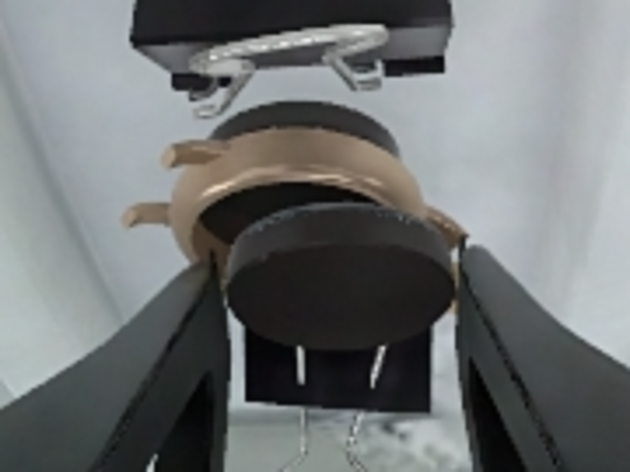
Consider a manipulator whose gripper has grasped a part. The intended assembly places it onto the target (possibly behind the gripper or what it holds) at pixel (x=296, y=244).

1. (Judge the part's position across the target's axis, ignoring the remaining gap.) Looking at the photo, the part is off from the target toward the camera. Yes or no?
Yes

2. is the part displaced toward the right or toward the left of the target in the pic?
toward the right

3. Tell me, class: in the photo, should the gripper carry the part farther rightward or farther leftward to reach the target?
It should carry it farther leftward.
